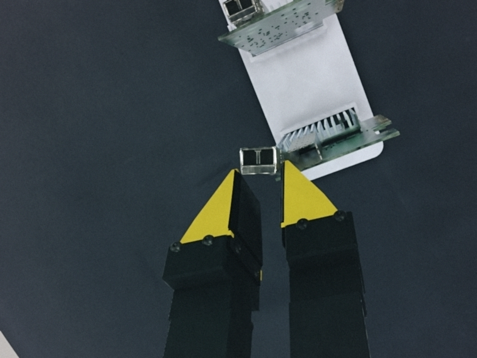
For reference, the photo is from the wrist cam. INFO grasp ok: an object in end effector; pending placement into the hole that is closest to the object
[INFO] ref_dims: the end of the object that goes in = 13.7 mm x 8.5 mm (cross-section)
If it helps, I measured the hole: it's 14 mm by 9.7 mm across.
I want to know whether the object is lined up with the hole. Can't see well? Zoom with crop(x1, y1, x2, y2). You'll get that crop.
crop(250, 110, 370, 230)
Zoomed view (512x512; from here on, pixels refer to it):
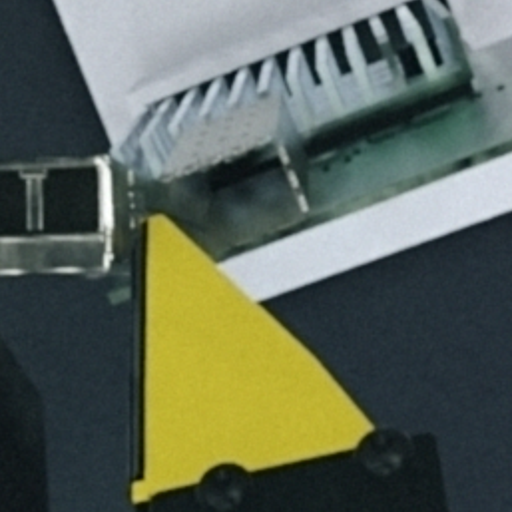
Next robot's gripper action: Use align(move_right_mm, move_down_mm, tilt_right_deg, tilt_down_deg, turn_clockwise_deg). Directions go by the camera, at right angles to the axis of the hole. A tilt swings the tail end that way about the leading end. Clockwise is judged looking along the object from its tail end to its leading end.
align(8.9, -4.2, 6, 13, -19)
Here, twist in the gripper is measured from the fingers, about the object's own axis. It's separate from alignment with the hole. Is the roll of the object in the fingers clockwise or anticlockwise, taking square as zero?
Clockwise
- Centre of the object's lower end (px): [150, 241]
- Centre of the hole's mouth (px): [231, 201]
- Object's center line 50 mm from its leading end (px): [50, 212]
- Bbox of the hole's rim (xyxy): [158, 139, 305, 262]
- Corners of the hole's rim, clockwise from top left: [158, 185], [273, 139], [305, 218], [190, 262]
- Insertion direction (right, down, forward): [0.19, -0.21, 0.96]
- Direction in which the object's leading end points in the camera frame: [0.28, 0.02, 0.96]
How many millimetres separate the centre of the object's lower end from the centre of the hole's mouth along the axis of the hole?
Unclear from nearly end-on: about 0 to 16 mm. A look from the side would help.
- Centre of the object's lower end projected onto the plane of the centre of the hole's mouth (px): [153, 235]
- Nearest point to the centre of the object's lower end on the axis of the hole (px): [230, 206]
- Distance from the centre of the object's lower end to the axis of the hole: 9.9 mm
